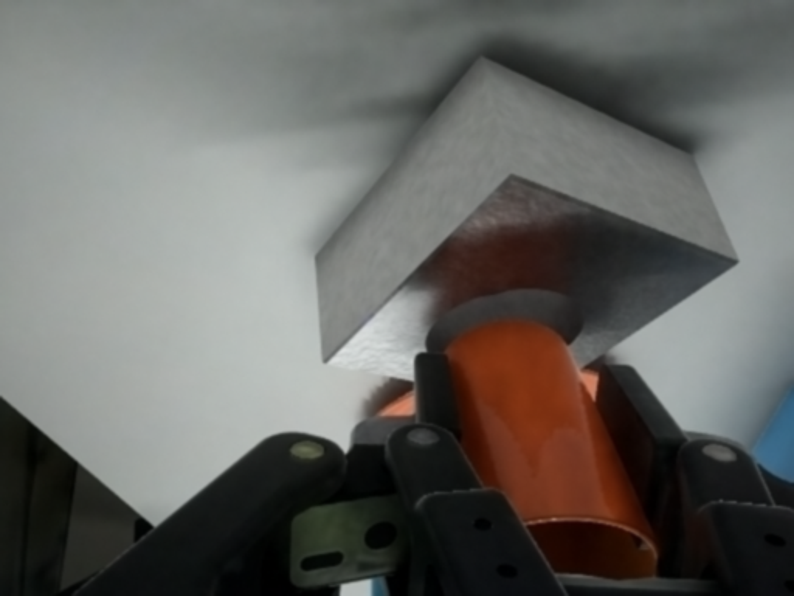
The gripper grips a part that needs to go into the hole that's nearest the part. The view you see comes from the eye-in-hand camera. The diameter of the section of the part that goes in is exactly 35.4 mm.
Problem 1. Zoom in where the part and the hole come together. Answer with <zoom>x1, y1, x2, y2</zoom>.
<zoom>310, 196, 710, 596</zoom>
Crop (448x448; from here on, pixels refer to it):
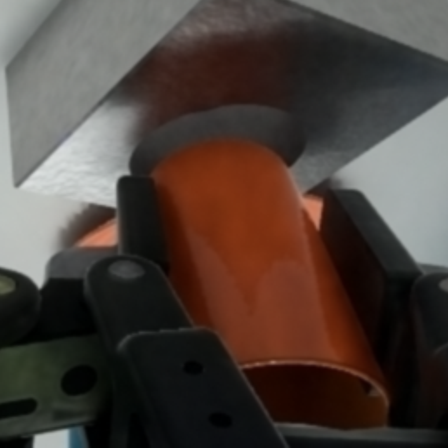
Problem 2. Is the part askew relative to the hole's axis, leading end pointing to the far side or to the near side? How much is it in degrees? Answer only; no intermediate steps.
far side, 15°
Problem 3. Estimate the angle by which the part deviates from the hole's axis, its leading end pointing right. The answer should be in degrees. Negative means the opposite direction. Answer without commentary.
0
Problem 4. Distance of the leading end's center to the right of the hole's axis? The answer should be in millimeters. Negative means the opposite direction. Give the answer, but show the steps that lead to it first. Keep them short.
Leading end at [216, 191], hole at [217, 155]
Gap along the axis ≈ 6.7 mm
Pushed straight in, it lands at [210, 162]
Its miss has a component of 8.7 px left
Scale that way ≈ 4.86 px/mm
Offset = 8.7 / 4.86 = 1.8 mm
Answer: -1.8
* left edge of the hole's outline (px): [130, 174]
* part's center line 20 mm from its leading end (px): [232, 268]
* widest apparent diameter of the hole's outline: 181 px
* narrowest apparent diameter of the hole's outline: 89 px
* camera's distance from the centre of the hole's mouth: 18.2 cm
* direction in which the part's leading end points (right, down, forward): [-0.05, -0.66, 0.75]
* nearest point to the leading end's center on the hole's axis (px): [224, 184]
